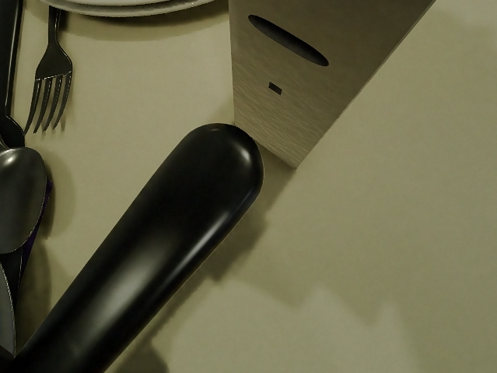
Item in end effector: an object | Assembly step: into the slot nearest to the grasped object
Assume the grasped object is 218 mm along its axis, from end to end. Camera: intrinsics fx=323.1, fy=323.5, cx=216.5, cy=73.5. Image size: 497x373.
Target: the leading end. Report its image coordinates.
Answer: (245, 131)
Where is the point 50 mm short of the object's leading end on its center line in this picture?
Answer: (88, 333)
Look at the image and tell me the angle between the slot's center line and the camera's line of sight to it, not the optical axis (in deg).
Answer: 59 deg
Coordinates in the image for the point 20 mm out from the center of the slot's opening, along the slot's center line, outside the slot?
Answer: (237, 99)
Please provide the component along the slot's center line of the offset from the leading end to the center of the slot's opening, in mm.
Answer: 24 mm
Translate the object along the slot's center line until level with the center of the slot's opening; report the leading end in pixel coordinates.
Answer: (302, 59)
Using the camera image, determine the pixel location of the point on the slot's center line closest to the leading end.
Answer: (226, 112)
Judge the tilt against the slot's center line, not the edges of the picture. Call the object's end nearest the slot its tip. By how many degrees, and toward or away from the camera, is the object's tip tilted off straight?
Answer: 5 degrees, toward the camera.
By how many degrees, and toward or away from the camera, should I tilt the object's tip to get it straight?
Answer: 5 degrees, away from the camera.
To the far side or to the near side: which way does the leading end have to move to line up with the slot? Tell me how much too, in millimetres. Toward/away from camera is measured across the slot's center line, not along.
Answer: near side, 3 mm
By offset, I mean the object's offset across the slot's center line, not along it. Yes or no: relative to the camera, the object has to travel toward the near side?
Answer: Yes
